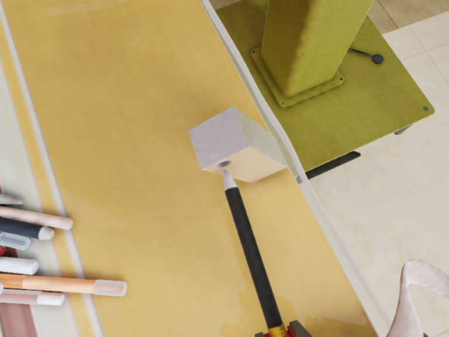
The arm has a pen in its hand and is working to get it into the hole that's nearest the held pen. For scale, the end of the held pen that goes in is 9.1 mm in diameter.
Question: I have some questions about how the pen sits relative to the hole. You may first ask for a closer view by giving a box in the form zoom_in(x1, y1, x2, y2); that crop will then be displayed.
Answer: zoom_in(180, 130, 280, 230)
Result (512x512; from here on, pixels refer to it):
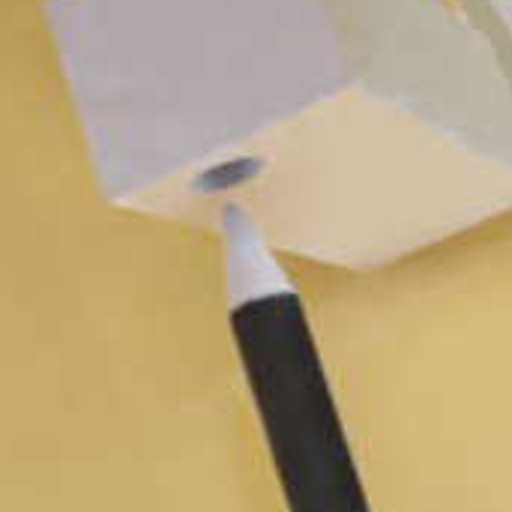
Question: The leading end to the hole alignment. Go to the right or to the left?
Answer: Right
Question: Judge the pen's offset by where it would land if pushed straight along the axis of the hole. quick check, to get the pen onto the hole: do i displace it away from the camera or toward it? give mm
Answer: toward the camera, 8.3 mm
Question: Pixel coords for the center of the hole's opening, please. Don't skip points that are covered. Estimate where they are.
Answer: x=226, y=175
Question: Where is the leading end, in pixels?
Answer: x=228, y=202
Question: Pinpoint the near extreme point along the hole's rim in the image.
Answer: x=222, y=163
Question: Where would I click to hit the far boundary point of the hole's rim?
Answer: x=230, y=186
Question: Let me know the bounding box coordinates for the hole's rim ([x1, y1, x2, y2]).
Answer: [187, 157, 266, 193]
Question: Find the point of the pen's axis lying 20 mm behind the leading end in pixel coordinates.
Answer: x=278, y=355
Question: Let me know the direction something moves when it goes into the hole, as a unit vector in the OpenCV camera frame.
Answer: [-0.32, -0.90, 0.29]
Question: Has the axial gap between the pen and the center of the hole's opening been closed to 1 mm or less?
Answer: Yes
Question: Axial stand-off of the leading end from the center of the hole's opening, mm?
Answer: 0.7 mm
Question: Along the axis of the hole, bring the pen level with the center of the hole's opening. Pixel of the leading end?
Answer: x=226, y=196
